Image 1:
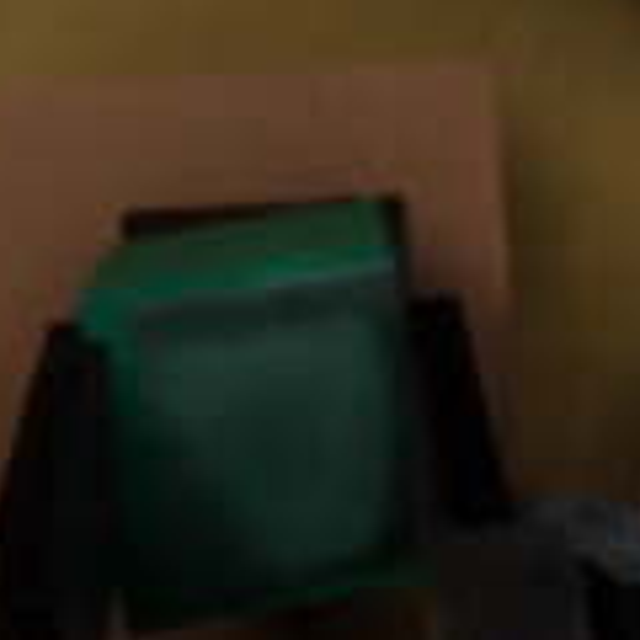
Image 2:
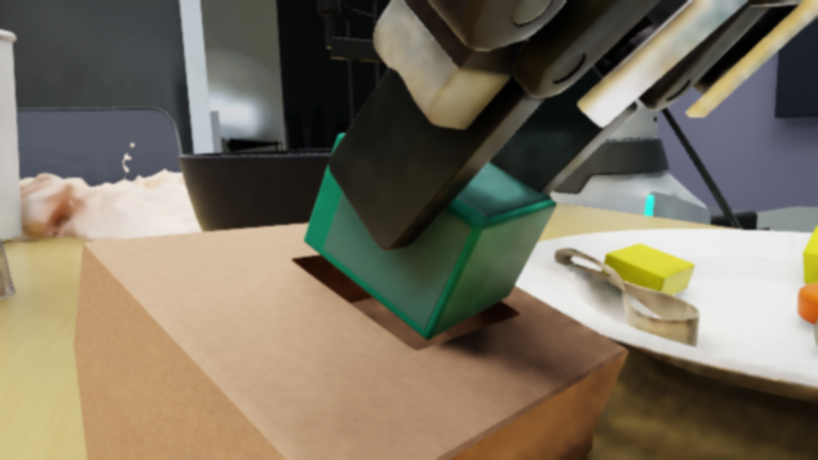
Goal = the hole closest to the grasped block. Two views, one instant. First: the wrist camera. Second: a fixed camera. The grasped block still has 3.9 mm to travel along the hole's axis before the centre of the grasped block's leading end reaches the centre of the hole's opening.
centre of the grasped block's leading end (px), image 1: (267, 359)
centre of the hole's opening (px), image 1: (271, 357)
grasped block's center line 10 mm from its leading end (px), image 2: (426, 232)
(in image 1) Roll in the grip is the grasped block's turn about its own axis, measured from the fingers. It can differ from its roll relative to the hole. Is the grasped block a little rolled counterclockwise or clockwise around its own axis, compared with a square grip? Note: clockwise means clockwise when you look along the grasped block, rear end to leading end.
counterclockwise
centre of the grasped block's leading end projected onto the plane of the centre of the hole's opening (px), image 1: (267, 354)
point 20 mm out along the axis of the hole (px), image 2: (433, 202)
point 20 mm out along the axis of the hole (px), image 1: (271, 388)
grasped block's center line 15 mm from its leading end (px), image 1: (263, 403)
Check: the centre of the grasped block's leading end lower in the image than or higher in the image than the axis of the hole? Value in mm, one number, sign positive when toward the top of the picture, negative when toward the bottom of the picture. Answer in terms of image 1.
0
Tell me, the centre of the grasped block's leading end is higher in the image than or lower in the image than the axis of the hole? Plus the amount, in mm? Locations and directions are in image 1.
0 mm
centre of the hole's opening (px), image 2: (408, 287)
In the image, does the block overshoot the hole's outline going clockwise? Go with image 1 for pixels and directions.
No.
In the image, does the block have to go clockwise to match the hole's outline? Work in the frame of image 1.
Yes.
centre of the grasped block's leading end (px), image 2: (409, 270)
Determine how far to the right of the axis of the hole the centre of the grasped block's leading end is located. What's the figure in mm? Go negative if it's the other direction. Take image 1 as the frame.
-1
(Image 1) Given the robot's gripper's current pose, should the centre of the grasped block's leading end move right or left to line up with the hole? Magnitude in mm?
1 mm right
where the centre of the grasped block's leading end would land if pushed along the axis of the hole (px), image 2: (405, 286)
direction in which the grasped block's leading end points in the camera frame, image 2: [-0.35, 0.84, 0.42]
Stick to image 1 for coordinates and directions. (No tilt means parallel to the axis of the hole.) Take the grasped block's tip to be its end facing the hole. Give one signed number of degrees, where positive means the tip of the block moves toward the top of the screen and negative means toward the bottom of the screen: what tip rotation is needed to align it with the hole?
-9
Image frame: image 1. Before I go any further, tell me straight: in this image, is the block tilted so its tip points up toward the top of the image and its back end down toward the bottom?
Yes
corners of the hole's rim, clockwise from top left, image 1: (120, 211), (408, 194), (427, 508), (126, 531)
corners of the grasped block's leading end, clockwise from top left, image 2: (301, 241), (397, 218), (509, 297), (427, 343)
